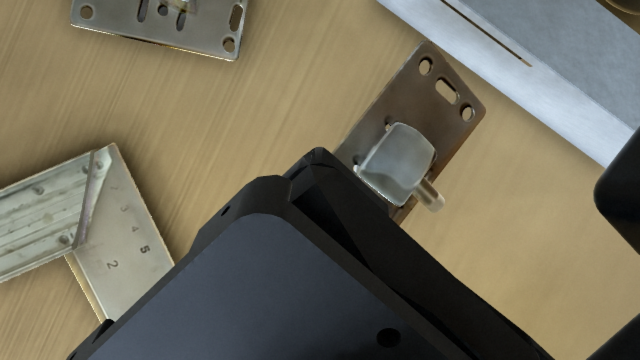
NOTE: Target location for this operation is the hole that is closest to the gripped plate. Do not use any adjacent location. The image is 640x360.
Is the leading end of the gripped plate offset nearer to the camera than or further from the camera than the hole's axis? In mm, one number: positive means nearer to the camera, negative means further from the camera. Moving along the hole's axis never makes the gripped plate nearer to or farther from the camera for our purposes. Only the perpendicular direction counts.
2.3
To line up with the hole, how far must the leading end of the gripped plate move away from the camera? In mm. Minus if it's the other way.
2.3
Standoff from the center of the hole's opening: 17.7 mm
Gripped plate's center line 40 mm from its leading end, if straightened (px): (392, 168)
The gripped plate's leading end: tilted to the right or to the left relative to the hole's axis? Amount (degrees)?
Right, 3°
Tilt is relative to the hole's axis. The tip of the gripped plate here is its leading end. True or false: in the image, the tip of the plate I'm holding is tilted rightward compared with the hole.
True
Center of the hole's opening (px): (476, 25)
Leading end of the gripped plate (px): (458, 74)
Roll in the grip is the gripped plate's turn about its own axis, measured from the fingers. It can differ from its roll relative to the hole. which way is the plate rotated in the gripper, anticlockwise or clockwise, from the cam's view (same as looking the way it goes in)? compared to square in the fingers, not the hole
clockwise
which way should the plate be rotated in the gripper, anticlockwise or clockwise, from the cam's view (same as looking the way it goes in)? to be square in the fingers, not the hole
anticlockwise
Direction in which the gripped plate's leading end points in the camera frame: [0.62, -0.79, 0.05]
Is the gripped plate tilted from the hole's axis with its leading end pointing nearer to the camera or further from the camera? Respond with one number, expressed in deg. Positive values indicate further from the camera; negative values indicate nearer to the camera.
7
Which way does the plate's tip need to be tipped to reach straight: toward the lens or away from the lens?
Toward the lens, by 7°.
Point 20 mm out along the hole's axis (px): (443, 73)
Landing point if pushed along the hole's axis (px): (488, 31)
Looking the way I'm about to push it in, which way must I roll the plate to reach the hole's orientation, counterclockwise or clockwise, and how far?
Counterclockwise, 21°.
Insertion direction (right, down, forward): [0.56, -0.82, -0.07]
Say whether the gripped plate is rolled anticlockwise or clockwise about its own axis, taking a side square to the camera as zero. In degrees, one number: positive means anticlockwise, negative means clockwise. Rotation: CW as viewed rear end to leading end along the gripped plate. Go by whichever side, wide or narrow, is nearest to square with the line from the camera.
-33
